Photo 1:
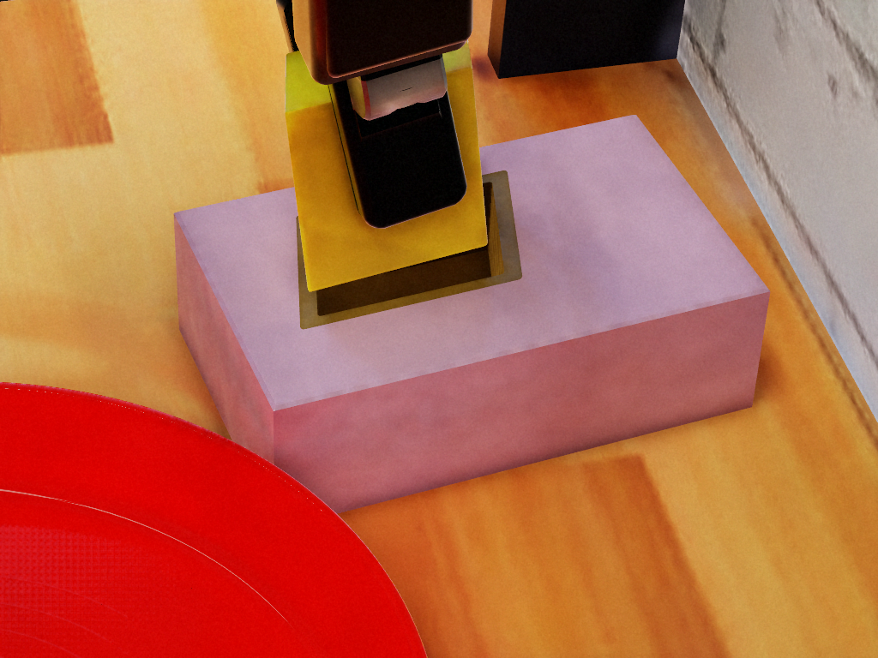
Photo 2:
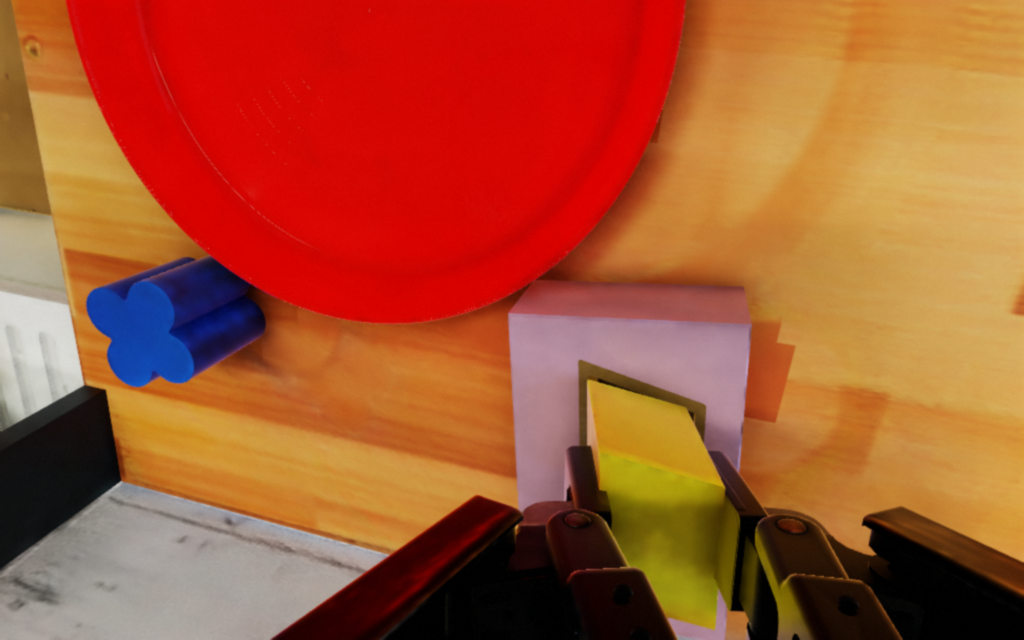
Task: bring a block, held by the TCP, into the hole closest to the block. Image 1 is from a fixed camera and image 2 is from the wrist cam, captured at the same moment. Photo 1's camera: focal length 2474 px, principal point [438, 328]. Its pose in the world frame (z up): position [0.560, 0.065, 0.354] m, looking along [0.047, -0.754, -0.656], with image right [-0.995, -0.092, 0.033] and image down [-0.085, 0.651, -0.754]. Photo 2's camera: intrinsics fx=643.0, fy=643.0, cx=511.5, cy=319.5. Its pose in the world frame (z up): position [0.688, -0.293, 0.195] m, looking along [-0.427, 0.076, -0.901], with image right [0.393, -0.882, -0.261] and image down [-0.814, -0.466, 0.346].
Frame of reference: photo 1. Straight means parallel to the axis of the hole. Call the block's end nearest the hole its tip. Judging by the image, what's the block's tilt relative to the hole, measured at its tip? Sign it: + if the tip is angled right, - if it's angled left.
7°
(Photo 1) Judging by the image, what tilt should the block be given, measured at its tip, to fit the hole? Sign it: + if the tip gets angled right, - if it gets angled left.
-7°
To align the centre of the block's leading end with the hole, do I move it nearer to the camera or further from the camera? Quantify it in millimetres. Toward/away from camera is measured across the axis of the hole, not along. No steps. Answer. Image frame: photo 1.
Further, 1.9 mm
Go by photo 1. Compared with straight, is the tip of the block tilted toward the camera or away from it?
The tip is tilted 11° toward the camera.
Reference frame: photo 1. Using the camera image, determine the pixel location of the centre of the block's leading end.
[396, 236]
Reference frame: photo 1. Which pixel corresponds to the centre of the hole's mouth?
[407, 246]
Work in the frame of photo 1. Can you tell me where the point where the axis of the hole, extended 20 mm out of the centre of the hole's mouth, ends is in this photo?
[410, 169]
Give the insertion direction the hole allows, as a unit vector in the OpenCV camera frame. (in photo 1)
[-0.03, 0.75, 0.66]
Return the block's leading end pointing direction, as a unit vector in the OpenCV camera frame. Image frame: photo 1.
[0.09, 0.86, 0.50]
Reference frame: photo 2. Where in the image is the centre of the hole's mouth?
[639, 456]
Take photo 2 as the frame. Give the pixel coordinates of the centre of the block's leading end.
[635, 455]
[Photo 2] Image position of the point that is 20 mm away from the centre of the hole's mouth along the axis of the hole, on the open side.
[633, 498]
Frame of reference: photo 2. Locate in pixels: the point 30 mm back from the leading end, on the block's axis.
[653, 520]
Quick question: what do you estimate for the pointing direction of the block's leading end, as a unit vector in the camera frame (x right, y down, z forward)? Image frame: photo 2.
[0.04, -0.31, 0.95]
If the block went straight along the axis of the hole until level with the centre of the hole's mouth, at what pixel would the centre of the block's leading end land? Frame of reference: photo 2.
[636, 447]
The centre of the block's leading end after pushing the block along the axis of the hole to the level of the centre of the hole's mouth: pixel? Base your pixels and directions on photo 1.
[396, 252]
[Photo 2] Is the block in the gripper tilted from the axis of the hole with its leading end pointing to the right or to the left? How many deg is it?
Left, 12°
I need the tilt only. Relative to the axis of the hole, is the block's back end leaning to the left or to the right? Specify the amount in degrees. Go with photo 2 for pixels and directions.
Right, 12°
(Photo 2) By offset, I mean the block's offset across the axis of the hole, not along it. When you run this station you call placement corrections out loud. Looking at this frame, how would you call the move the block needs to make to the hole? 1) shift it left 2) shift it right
2
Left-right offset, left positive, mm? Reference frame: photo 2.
1.2 mm
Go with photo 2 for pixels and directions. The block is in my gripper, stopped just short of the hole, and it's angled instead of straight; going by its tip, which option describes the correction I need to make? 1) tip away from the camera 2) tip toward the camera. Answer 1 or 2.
2
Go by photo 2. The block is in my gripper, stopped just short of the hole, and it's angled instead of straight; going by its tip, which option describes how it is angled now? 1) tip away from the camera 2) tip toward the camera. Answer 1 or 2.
1
